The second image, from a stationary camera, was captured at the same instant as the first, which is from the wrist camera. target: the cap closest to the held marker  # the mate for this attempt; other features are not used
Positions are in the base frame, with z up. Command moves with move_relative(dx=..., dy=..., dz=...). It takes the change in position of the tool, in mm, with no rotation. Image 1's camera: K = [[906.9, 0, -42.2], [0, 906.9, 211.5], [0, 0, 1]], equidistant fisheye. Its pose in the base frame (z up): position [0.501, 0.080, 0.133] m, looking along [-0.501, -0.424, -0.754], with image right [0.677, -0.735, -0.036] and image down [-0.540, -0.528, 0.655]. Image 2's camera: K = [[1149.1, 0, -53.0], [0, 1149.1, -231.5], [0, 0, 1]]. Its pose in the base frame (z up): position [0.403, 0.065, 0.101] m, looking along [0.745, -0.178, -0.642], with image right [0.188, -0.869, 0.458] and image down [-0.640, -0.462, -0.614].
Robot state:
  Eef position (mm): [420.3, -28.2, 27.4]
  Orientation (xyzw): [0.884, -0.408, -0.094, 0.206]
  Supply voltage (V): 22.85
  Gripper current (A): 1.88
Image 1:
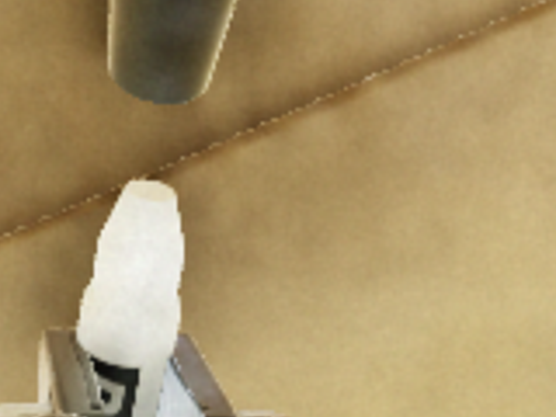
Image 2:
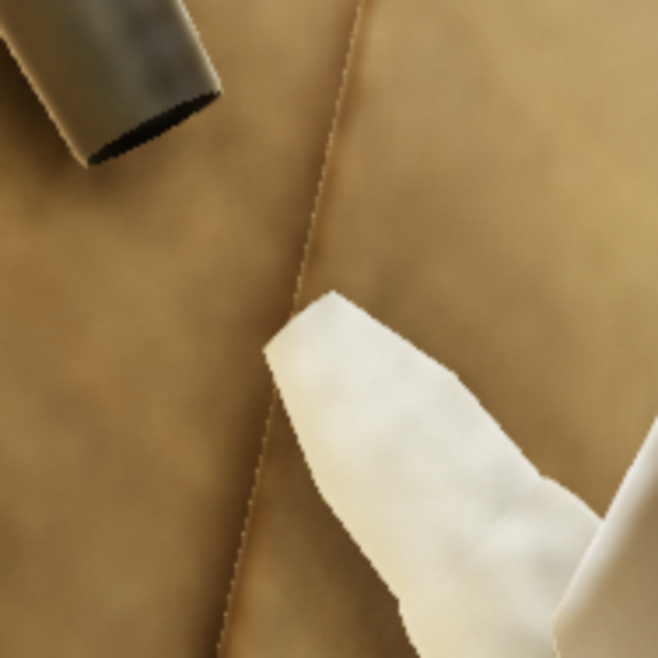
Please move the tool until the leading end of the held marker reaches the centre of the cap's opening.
move_relative(dx=14.1, dy=14.3, dz=-2.8)
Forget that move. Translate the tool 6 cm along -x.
move_relative(dx=-60.0, dy=0.0, dz=0.0)
